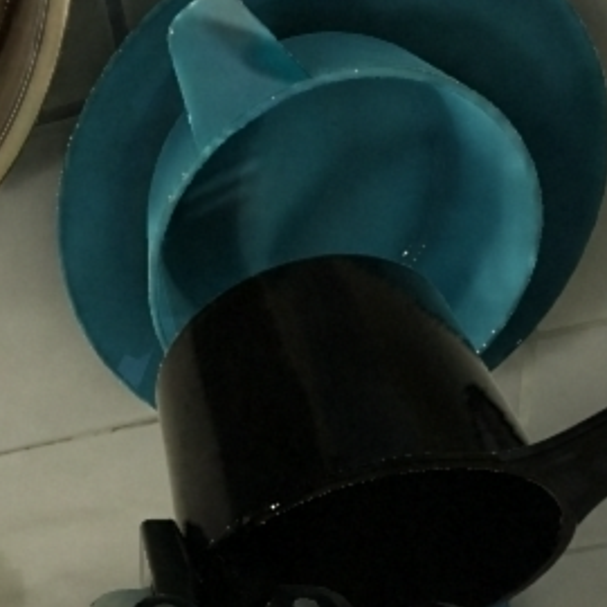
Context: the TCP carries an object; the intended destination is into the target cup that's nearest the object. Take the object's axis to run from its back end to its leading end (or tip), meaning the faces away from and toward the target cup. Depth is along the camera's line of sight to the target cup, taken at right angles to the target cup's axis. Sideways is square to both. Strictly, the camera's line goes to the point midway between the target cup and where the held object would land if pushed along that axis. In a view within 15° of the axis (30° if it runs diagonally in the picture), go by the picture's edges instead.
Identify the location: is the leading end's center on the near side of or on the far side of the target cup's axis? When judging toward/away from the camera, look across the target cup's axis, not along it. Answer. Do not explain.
far side
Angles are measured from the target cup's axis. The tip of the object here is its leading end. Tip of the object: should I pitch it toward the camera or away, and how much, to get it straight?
Away, 14°
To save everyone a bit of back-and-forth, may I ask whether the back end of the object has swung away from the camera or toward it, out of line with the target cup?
Away
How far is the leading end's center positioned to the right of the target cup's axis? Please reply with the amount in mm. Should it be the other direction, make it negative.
-17.3
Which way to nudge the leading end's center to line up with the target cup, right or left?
right
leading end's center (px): (296, 364)
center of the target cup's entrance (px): (340, 276)
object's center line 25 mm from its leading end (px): (324, 443)
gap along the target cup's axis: 15.2 mm
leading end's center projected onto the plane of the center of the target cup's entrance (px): (284, 332)
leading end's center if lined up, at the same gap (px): (355, 307)
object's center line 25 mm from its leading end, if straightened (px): (317, 425)
